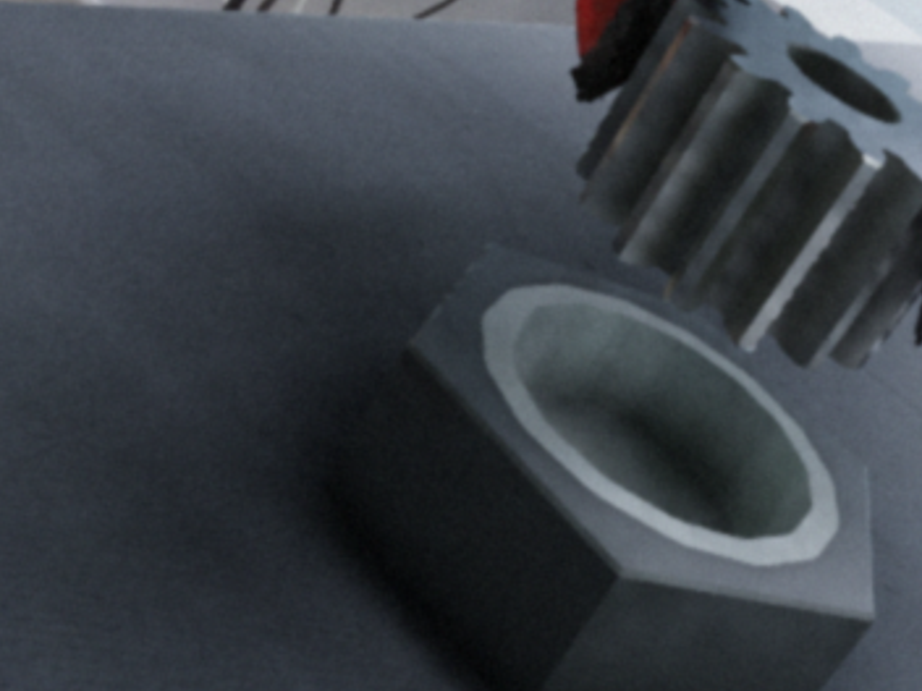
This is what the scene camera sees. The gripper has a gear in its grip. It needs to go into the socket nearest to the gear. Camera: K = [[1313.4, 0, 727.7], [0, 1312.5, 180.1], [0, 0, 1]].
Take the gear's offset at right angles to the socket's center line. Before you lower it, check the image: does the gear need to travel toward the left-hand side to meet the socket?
No

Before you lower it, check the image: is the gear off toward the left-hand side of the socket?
Yes

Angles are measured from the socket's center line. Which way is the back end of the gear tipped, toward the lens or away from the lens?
Toward the lens
